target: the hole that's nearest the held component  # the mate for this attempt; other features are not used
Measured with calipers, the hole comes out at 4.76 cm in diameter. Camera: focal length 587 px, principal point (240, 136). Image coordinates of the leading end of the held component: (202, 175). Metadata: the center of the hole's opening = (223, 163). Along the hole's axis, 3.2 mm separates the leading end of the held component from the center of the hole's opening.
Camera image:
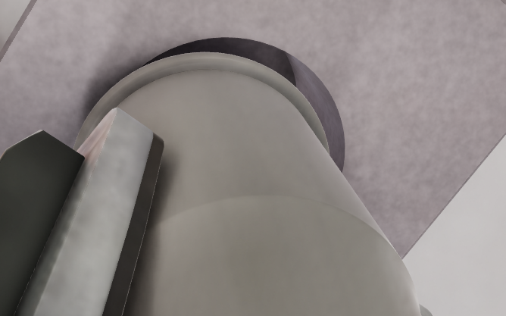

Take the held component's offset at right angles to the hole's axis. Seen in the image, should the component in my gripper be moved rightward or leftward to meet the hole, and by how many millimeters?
Rightward, 4.3 mm
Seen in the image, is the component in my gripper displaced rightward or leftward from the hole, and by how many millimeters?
Leftward, 4.3 mm
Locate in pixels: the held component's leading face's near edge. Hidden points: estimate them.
(166, 55)
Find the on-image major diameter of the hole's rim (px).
253
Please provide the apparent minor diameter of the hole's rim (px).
231
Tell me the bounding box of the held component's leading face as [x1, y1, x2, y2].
[72, 51, 325, 284]
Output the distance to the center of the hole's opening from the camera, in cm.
11.1 cm
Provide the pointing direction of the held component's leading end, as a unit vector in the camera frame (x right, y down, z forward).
[-0.16, -0.34, 0.93]
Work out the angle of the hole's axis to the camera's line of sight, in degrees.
24
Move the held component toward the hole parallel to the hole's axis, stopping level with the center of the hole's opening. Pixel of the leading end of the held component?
(201, 168)
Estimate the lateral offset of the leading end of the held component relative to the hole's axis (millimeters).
4.3
